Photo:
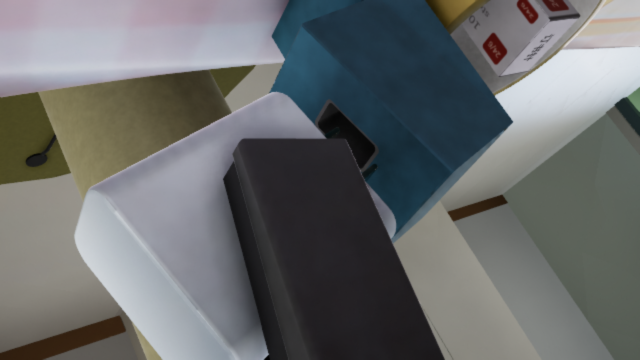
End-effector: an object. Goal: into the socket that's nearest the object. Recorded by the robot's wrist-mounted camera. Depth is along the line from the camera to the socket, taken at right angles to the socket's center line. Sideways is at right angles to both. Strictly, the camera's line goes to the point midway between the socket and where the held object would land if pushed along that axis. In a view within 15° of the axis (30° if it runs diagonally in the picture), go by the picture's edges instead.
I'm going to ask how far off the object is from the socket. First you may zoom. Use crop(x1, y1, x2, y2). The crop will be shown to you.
crop(230, 0, 490, 260)
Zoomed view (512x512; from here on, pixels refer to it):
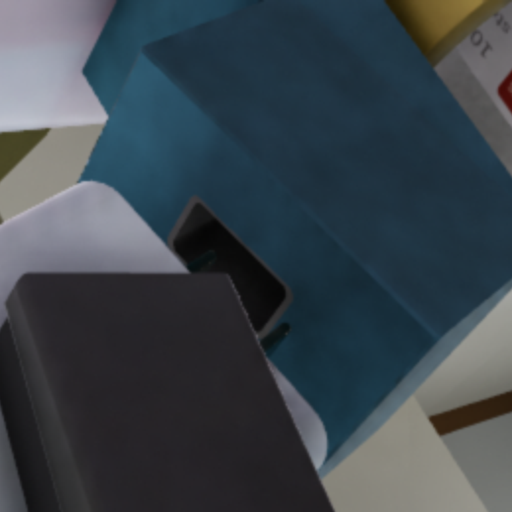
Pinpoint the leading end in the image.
(243, 301)
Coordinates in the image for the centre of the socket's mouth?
(228, 268)
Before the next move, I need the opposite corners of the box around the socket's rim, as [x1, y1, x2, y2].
[170, 199, 289, 335]
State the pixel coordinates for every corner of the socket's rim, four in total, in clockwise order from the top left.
(197, 199), (289, 292), (258, 335), (170, 246)
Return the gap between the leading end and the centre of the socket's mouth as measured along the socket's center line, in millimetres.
2.8 mm
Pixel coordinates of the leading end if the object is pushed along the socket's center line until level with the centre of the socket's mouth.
(256, 293)
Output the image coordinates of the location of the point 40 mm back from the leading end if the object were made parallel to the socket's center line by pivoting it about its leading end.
(19, 446)
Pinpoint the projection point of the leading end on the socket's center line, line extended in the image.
(214, 276)
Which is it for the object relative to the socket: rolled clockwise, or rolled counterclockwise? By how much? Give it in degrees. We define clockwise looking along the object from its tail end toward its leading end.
clockwise, 1.4°
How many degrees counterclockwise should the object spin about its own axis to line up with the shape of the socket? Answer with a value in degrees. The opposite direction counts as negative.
1.4
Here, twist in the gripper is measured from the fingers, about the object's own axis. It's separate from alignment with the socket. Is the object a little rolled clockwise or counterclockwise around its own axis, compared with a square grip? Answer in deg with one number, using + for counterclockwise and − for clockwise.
3.1
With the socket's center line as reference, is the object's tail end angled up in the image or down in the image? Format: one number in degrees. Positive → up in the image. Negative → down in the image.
-1.1
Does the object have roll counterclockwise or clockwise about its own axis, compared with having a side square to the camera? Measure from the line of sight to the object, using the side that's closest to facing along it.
counterclockwise
